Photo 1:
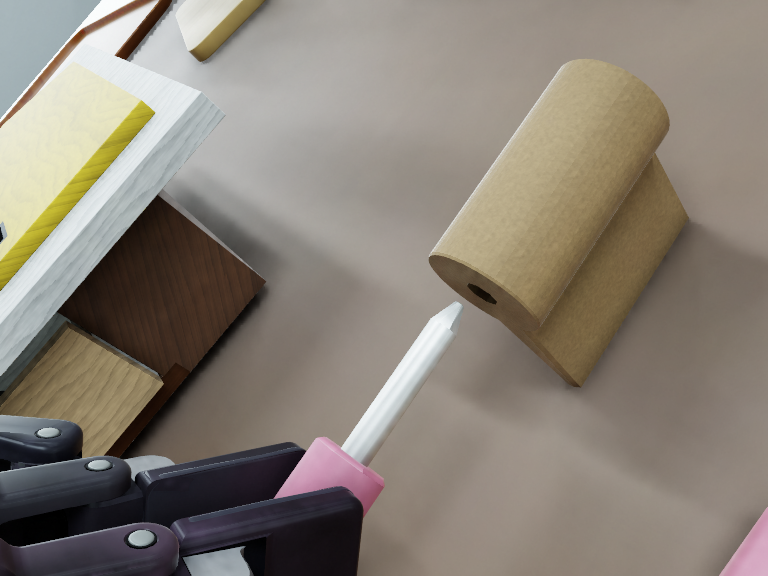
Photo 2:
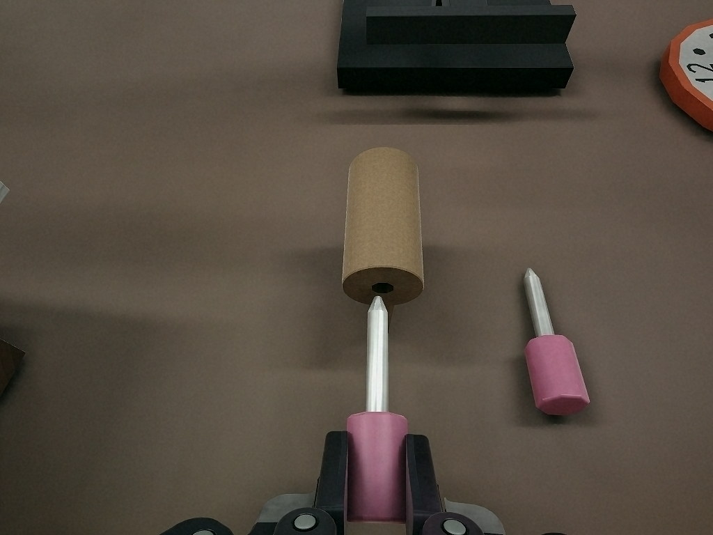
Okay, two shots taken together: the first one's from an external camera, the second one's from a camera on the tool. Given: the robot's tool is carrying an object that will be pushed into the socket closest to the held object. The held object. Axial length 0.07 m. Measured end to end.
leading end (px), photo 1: (460, 303)
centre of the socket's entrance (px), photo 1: (481, 293)
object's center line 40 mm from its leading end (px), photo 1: (359, 449)
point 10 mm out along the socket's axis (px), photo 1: (457, 329)
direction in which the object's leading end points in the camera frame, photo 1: [0.57, -0.80, 0.17]
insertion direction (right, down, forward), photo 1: [0.57, -0.81, 0.16]
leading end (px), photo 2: (377, 296)
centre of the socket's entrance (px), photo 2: (382, 288)
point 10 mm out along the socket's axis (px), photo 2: (382, 312)
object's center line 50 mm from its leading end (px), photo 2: (377, 444)
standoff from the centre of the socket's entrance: 4.9 mm
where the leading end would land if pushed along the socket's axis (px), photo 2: (377, 285)
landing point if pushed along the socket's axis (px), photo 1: (471, 286)
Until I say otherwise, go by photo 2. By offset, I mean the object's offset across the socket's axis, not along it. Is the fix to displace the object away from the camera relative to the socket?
Yes
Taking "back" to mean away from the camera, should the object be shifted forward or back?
back
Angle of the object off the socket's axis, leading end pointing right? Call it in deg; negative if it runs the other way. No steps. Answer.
0
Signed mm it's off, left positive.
1.8 mm
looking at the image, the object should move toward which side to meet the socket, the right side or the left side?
the right side
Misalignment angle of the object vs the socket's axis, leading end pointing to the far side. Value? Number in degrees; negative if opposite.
1
